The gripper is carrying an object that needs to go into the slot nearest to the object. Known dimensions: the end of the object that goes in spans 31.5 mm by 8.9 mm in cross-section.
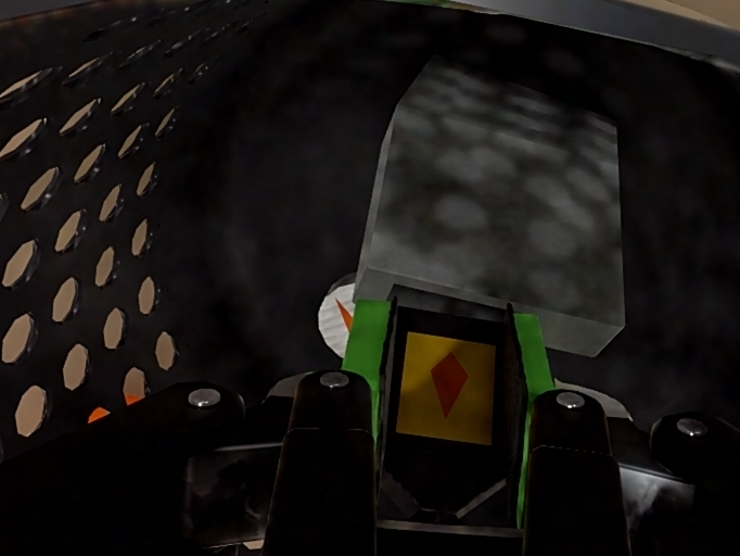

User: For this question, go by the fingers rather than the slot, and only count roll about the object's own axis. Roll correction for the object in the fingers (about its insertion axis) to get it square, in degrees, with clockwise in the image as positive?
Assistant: -8°

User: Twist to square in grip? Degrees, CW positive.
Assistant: -8°

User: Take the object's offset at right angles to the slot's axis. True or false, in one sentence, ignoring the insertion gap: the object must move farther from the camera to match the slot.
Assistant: True, it must move farther from the camera.

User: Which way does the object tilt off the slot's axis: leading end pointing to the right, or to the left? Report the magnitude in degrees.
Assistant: 1 degree left

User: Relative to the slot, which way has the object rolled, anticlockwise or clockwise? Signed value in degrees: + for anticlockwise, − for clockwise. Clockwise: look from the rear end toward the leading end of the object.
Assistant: +5

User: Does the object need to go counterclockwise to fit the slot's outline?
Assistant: No

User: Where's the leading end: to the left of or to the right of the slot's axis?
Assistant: left

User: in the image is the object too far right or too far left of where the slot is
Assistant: too far left

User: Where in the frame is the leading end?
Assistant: (450, 323)

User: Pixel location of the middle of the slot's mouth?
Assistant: (455, 308)

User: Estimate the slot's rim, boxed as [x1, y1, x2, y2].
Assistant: [384, 283, 526, 332]

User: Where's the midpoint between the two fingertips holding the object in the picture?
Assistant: (449, 360)

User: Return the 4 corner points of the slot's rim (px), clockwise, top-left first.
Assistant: (394, 283), (526, 314), (512, 332), (384, 303)

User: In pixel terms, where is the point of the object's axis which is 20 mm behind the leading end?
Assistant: (443, 408)

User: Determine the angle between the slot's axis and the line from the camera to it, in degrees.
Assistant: 60

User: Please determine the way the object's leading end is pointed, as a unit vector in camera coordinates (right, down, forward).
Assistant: [0.04, -0.76, 0.65]

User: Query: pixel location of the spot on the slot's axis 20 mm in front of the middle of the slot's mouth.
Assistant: (447, 387)

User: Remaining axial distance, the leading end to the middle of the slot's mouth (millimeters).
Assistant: 9.6 mm

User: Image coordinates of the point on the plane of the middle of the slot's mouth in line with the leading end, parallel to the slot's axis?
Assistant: (454, 285)
